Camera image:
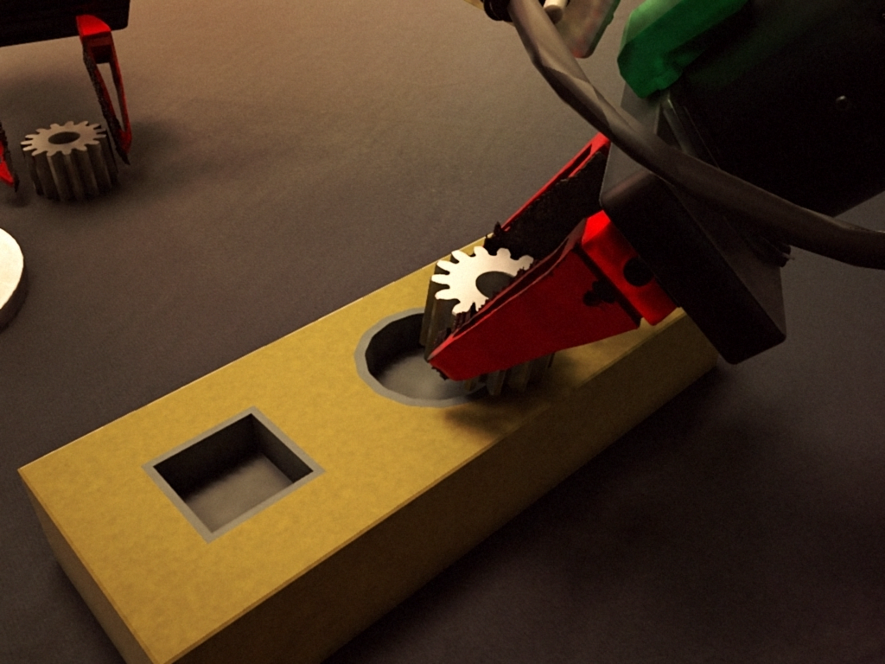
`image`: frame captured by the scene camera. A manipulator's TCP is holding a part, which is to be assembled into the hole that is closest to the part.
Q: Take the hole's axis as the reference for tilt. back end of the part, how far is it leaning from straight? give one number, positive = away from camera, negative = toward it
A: -2.0°

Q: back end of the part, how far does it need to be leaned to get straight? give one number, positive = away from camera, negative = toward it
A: +2.0°
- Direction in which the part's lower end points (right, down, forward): [-0.15, 0.76, 0.63]
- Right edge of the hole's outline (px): [505, 353]

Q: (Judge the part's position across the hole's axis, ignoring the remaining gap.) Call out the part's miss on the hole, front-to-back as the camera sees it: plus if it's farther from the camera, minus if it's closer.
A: -2.5 mm

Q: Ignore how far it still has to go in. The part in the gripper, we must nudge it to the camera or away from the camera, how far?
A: Away from the camera, 2.5 mm.

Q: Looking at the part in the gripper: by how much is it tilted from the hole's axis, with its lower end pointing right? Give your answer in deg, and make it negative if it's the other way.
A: -9.3

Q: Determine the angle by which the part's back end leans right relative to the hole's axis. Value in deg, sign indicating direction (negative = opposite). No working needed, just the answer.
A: 9.3
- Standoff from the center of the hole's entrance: 0.34 cm
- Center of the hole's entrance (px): [435, 353]
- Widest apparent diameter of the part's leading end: 134 px
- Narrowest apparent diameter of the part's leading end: 85 px
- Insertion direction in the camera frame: [0.01, 0.79, 0.61]

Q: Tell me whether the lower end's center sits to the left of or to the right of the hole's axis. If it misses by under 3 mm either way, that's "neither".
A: Right
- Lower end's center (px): [485, 349]
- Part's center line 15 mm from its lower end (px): [494, 312]
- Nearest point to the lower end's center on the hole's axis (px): [434, 344]
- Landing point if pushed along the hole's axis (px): [485, 358]
